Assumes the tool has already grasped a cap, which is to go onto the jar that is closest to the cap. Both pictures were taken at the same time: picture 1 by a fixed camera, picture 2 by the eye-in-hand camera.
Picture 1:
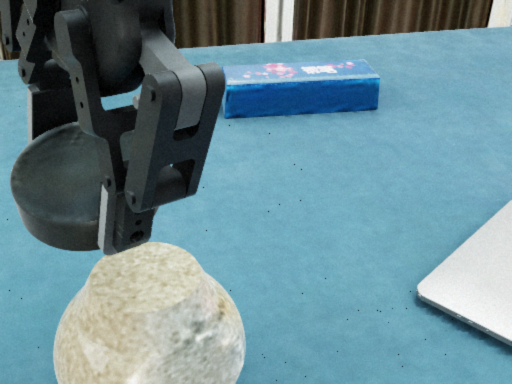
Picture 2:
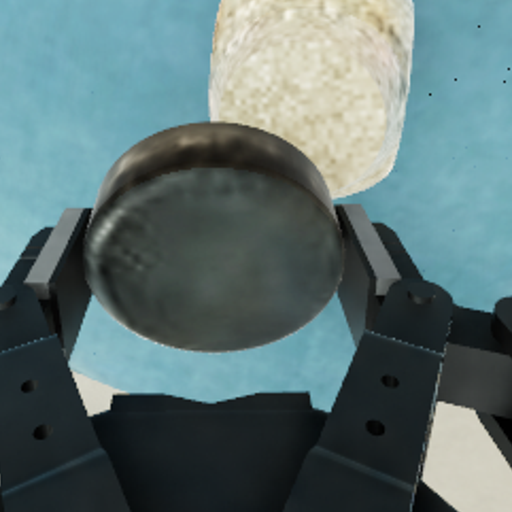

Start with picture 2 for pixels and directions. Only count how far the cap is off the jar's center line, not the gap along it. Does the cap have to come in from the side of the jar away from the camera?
Yes
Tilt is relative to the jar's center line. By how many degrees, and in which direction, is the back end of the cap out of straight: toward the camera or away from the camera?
6°, away from the camera
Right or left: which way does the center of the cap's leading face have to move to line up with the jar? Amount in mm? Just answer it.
Right, 15 mm
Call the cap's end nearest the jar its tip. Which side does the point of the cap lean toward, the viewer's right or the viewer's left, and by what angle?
The viewer's left, 14°
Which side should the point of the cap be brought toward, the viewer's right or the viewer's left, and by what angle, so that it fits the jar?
The viewer's right, 14°
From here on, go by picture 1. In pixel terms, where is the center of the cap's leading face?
(91, 196)
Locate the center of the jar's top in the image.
(145, 274)
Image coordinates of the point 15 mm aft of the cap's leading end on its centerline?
(86, 173)
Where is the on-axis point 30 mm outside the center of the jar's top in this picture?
(141, 224)
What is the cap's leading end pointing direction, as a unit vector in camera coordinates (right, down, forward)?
[-0.03, 0.68, 0.74]
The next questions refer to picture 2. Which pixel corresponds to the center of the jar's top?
(299, 123)
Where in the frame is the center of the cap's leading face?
(214, 222)
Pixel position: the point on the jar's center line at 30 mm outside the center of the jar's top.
(291, 163)
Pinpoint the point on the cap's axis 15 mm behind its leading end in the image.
(213, 261)
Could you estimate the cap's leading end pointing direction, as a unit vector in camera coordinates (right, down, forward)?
[0.00, -0.55, 0.84]
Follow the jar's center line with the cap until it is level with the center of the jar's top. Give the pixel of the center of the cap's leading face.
(239, 159)
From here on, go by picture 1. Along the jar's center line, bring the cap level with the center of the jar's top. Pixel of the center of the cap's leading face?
(100, 264)
